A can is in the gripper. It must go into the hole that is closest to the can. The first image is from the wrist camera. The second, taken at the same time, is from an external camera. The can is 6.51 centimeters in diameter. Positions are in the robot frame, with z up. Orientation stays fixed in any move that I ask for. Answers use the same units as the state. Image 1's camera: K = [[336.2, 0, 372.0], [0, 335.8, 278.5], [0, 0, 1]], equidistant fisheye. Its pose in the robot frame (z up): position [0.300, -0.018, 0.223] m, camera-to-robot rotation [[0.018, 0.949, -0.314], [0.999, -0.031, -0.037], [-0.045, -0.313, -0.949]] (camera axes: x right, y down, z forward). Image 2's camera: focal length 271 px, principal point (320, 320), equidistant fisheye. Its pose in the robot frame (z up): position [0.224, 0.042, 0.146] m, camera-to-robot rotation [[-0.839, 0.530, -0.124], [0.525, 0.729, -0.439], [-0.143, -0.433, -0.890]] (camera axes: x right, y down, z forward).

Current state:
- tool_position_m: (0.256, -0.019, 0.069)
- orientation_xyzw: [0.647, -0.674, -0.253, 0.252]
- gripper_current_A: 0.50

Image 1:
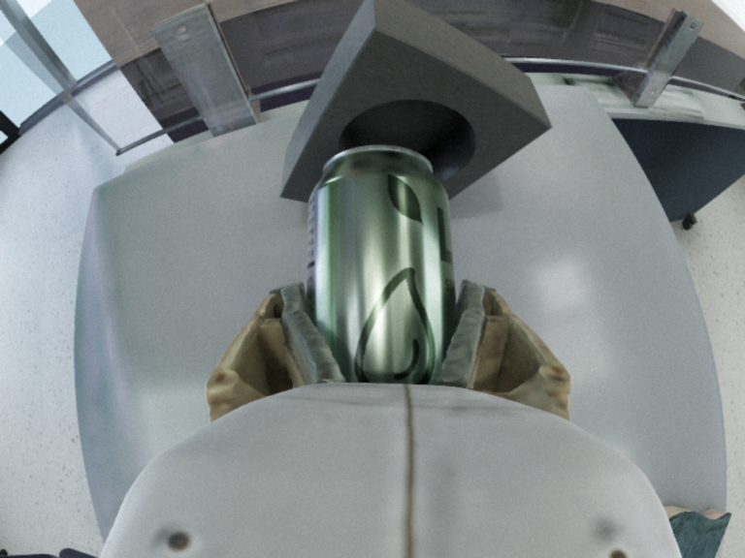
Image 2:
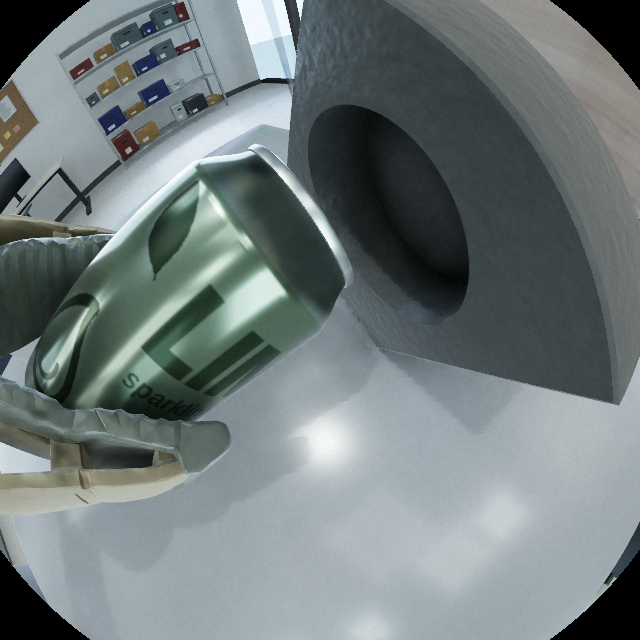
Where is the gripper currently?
(0.256, -0.019, 0.069)
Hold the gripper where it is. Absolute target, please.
(0.256, -0.019, 0.069)
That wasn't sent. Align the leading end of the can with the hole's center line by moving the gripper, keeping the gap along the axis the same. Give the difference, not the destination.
(0.000, 0.016, -0.001)
